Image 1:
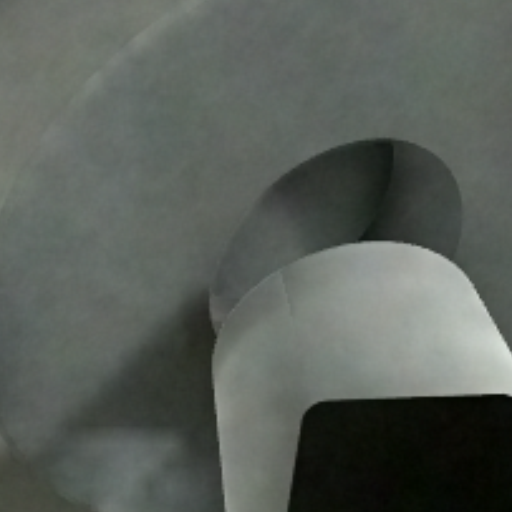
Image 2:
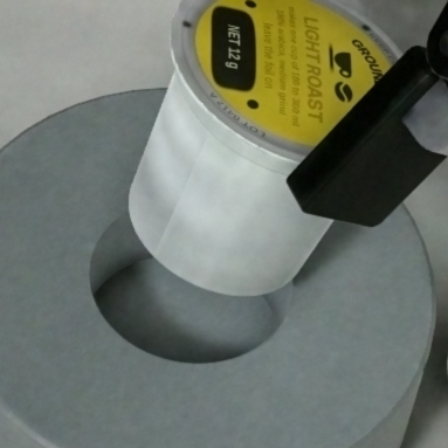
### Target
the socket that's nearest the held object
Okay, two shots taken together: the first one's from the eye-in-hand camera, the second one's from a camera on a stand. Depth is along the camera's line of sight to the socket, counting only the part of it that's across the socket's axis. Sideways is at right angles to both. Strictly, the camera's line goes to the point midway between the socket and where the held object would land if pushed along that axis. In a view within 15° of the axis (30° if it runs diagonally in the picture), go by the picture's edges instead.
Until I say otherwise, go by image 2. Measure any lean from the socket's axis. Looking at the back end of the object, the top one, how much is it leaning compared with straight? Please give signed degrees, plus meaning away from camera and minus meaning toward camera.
+10°

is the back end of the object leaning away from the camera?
yes

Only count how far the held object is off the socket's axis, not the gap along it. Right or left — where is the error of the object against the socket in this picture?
Right

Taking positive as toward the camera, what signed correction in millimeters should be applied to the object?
+5.9 mm

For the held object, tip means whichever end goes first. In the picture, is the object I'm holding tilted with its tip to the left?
Yes

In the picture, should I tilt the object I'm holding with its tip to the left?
No
